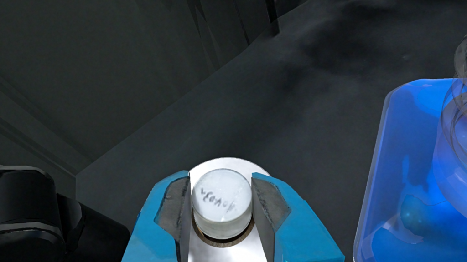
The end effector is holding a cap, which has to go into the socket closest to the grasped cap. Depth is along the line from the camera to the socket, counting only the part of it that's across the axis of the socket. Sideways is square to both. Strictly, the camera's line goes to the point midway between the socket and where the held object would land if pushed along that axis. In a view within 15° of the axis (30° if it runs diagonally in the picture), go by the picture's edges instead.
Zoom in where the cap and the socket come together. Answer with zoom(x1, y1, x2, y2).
zoom(170, 152, 280, 262)
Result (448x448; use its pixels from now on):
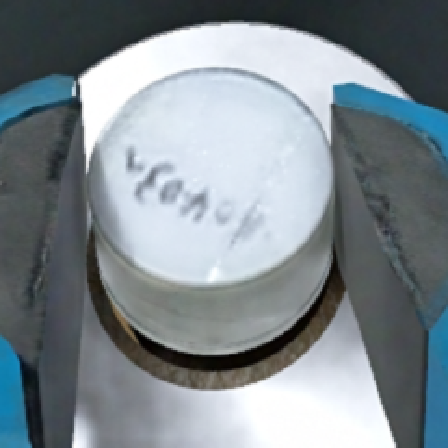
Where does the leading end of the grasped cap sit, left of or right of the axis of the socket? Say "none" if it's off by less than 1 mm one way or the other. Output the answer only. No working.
none
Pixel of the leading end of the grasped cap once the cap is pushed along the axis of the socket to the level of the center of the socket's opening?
(219, 244)
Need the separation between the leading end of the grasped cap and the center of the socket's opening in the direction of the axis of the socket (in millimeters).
5
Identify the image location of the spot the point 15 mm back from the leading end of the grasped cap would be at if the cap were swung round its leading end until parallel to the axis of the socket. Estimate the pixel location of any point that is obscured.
(202, 208)
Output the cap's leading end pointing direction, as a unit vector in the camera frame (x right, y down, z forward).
[0.00, 0.68, 0.73]
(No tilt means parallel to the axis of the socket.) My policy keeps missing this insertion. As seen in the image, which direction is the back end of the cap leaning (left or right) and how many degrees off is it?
Right, 10 degrees
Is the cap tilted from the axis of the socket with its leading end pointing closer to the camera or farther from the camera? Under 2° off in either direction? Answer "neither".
closer
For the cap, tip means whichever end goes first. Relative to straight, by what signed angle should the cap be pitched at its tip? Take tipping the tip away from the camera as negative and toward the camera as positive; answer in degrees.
-6°
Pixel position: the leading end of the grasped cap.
(215, 235)
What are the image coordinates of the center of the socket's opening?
(217, 245)
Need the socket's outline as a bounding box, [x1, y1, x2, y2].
[102, 134, 335, 371]
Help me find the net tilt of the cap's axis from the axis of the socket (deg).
11
